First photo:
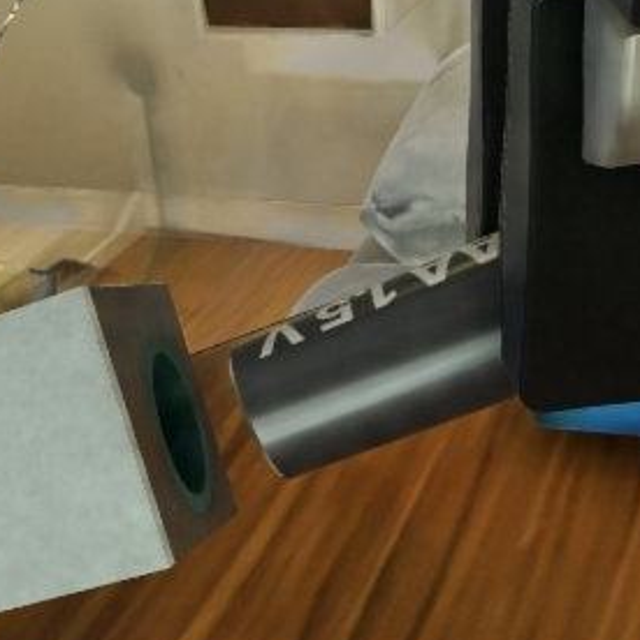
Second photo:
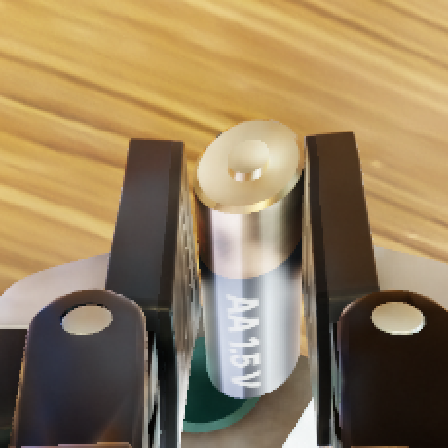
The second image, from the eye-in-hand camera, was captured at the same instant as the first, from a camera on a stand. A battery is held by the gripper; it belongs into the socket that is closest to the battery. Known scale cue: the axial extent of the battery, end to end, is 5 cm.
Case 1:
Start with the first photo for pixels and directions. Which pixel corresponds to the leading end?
[254, 414]

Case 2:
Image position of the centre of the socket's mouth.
[179, 423]

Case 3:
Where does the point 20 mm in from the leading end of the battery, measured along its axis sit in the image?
[443, 337]

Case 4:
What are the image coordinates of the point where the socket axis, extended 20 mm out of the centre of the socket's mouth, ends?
[355, 369]

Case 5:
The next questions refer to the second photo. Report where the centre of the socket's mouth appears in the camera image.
[209, 382]

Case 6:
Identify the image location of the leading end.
[253, 361]

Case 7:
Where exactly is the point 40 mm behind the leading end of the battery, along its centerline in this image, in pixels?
[249, 204]

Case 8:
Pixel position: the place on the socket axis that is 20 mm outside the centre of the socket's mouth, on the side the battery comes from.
[213, 308]

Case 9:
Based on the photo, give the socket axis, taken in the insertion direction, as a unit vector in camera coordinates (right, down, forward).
[-0.04, 0.69, 0.72]

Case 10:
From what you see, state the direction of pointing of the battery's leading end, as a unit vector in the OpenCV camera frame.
[0.03, 0.64, 0.77]

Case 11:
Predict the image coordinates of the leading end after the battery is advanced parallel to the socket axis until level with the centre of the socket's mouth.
[249, 396]

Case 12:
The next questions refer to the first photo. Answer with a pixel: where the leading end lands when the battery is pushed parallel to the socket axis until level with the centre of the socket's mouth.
[165, 441]

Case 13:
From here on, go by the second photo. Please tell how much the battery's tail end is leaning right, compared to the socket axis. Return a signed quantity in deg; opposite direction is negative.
-4

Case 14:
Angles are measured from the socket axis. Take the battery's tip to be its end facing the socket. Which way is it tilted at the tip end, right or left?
right

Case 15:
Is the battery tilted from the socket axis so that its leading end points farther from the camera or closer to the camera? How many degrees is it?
Farther, 4°

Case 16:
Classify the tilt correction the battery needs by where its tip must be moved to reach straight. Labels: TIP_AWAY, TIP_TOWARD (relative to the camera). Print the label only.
TIP_TOWARD

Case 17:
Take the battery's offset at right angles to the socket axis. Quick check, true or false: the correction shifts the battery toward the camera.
False

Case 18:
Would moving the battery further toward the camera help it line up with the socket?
No

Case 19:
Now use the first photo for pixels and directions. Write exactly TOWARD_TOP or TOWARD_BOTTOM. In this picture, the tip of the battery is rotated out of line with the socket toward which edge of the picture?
TOWARD_BOTTOM
